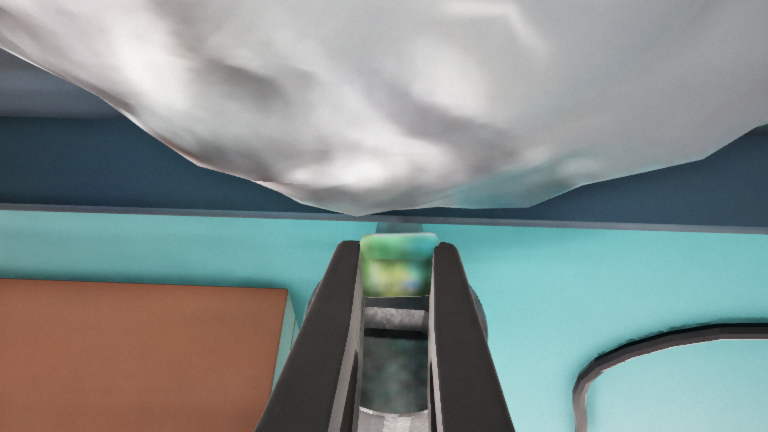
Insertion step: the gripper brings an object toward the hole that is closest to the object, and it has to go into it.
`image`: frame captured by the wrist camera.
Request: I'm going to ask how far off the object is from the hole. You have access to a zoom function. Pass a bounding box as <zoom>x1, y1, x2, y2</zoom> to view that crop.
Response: <zoom>300, 210, 480, 390</zoom>
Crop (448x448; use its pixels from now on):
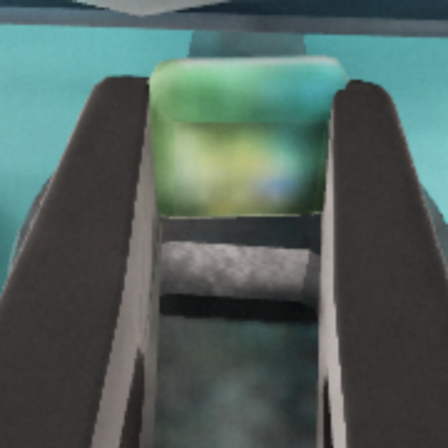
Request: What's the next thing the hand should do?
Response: Turn the object 5° clockwise, as seen from its back end. Move the object 1 mm away from the camera. Then guide it straight in.
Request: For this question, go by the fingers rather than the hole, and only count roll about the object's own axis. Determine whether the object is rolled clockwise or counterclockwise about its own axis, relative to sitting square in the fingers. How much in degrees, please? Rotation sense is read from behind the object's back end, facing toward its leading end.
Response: 5° counterclockwise
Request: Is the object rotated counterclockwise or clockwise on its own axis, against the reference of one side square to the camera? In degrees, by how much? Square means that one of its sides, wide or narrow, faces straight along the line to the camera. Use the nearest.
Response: 7° counterclockwise
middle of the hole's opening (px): (238, 282)
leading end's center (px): (241, 197)
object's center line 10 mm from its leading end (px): (247, 112)
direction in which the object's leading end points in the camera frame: [-0.02, 0.60, 0.80]
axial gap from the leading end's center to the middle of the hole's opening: 13 mm
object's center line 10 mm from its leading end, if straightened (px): (251, 111)
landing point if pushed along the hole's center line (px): (230, 292)
